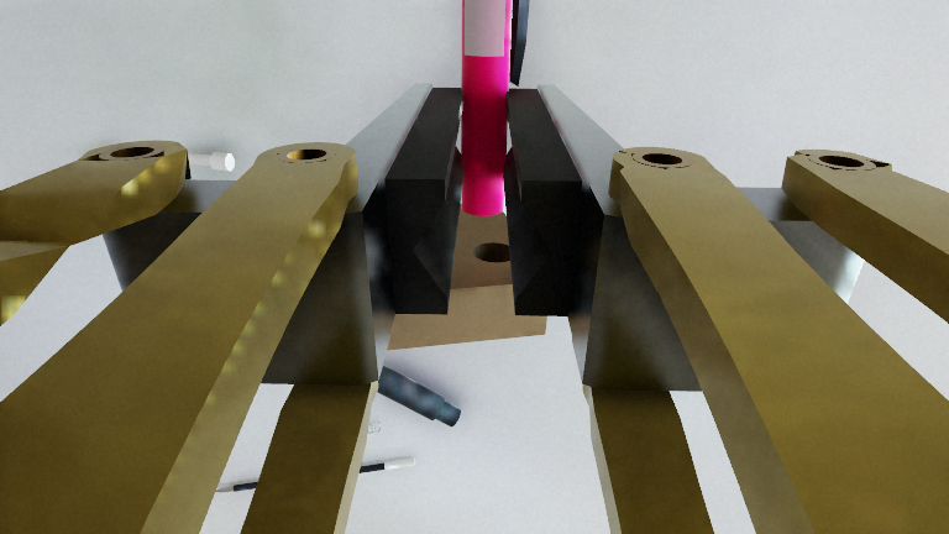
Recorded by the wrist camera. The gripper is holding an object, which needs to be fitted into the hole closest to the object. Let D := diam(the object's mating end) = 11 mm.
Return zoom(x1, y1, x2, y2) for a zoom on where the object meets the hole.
zoom(360, 40, 680, 360)
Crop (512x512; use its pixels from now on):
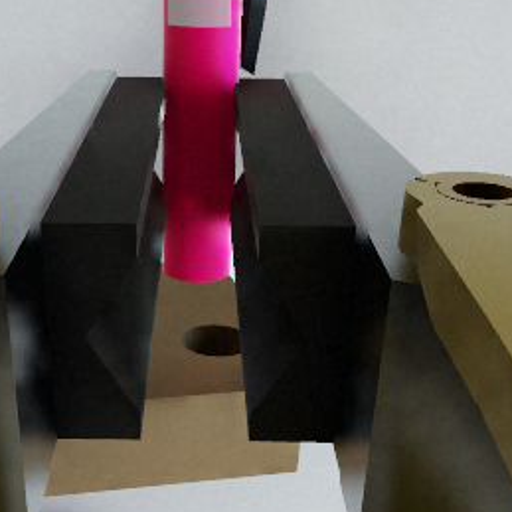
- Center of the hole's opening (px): (216, 340)
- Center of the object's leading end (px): (197, 269)
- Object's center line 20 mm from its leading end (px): (199, 144)
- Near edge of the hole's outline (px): (216, 356)
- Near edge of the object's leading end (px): (196, 282)
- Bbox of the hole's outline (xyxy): [180, 324, 251, 356]
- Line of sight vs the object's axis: 69.2°
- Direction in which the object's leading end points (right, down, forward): [-0.01, 0.89, 0.46]

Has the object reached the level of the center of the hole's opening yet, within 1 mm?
No
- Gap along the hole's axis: 0.0156 m
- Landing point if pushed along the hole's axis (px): (194, 355)
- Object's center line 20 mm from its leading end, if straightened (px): (201, 144)

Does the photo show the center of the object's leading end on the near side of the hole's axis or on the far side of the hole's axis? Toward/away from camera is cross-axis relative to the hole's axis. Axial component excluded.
Near side

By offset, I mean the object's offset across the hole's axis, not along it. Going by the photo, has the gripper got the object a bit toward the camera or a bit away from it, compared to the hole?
A bit toward the camera, 6.3 mm.

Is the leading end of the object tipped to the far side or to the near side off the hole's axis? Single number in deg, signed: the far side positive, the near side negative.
-0.7
